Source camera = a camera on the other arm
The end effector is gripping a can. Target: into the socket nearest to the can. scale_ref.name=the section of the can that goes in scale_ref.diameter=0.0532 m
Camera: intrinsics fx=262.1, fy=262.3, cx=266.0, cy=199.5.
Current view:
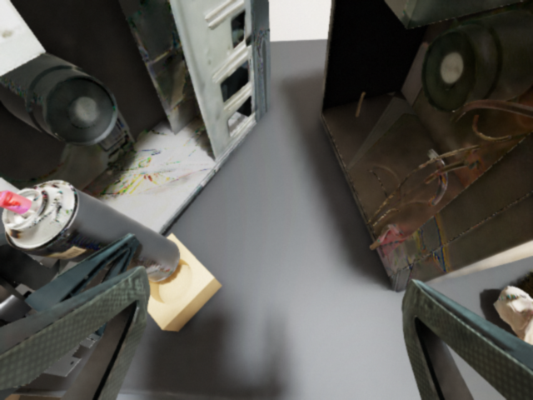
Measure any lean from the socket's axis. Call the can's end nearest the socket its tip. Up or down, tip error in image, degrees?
Up 4°
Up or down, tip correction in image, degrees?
Down 4°
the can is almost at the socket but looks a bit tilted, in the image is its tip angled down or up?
its tip is angled up.
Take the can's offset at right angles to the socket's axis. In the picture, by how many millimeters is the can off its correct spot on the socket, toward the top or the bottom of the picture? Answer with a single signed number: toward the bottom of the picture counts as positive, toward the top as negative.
-23.1 mm
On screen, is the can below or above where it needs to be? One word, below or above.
above
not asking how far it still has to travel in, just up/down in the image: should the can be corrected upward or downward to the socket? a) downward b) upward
a
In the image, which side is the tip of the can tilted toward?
Right
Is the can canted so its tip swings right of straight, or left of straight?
Right
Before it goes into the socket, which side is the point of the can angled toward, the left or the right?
It's angled toward the right.
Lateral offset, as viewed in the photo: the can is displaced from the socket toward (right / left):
Left
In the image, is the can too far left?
Yes
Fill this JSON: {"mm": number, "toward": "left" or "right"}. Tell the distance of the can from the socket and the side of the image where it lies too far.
{"mm": 14.5, "toward": "left"}
